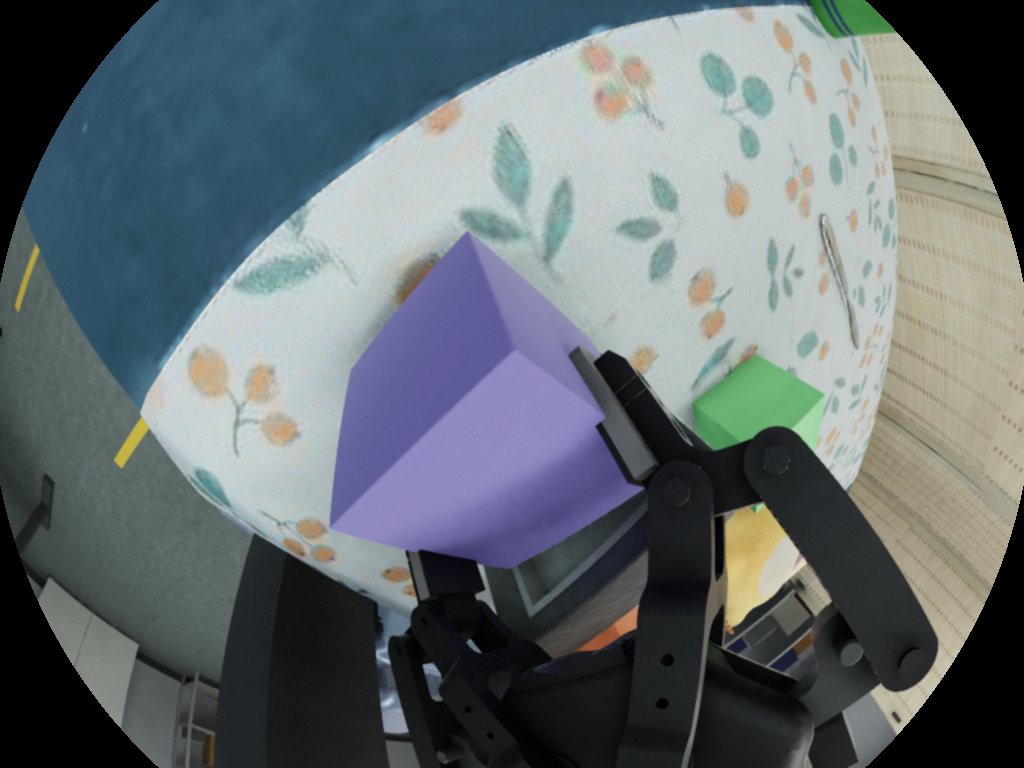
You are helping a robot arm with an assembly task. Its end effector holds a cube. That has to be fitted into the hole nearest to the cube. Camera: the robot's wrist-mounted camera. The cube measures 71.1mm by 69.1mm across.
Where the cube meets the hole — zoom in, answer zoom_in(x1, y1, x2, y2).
zoom_in(320, 250, 800, 730)
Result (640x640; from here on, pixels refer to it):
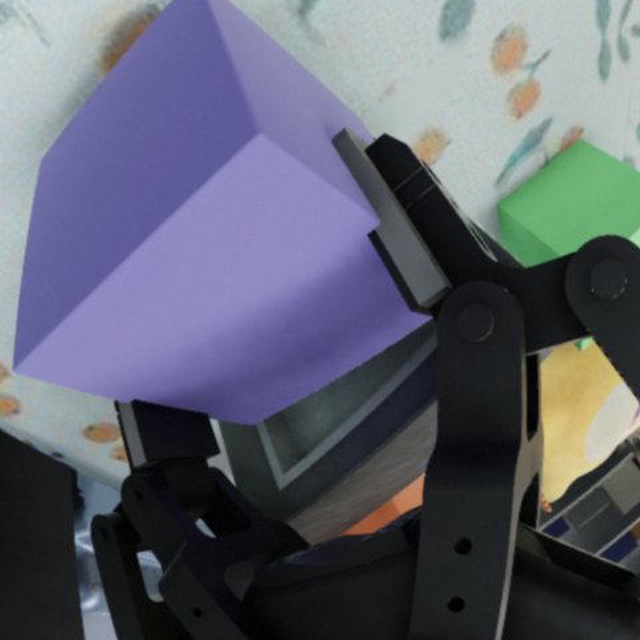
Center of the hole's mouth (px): (318, 314)
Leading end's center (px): (312, 267)
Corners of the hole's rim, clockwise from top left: (344, 171), (464, 298), (283, 475), (228, 319)
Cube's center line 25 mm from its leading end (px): (254, 236)
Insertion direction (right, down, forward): [0.78, 0.43, 0.46]
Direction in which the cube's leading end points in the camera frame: [0.68, 0.44, 0.59]
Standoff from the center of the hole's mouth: 10.6 mm
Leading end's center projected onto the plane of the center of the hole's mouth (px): (337, 278)

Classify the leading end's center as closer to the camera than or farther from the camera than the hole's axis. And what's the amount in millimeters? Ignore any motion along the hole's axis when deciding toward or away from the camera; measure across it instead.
1.5 mm closer

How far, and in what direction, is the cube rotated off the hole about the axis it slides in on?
12.2 degrees clockwise

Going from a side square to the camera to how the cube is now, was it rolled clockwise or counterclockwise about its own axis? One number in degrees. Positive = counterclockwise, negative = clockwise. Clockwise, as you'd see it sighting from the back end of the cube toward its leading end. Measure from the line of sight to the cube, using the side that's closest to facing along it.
-32.6

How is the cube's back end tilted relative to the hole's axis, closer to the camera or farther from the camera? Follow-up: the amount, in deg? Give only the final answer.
9.2° closer
